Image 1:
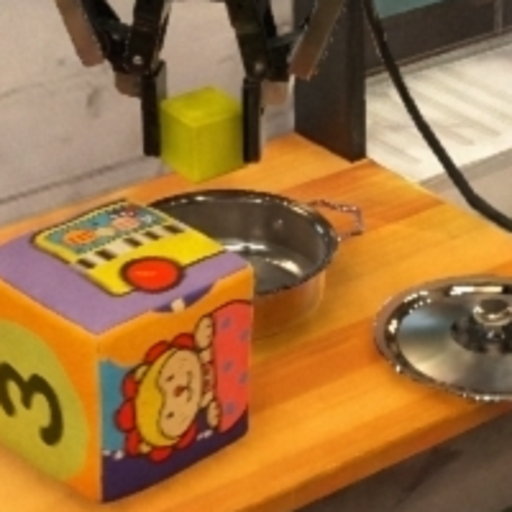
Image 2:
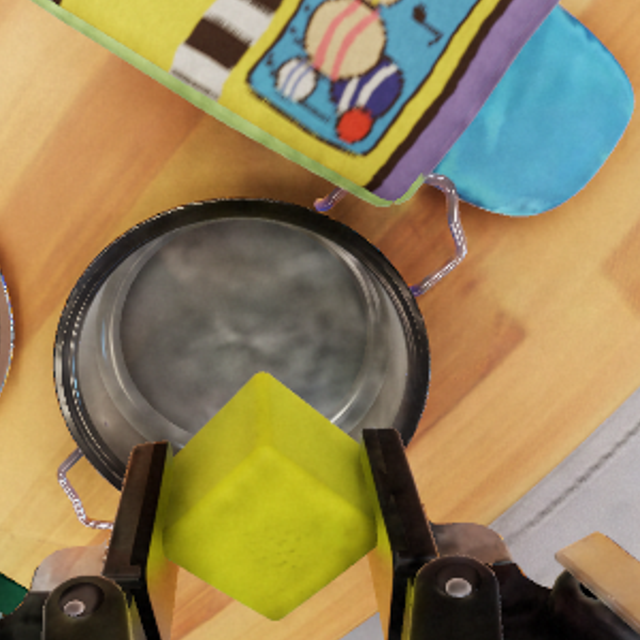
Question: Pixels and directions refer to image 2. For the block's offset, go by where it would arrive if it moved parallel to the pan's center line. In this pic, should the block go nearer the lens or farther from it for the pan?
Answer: Farther
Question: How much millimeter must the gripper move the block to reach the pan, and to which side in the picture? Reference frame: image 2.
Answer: 6 mm to the left
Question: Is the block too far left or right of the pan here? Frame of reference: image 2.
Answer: right
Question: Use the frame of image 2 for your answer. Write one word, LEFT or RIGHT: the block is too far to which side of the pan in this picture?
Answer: RIGHT
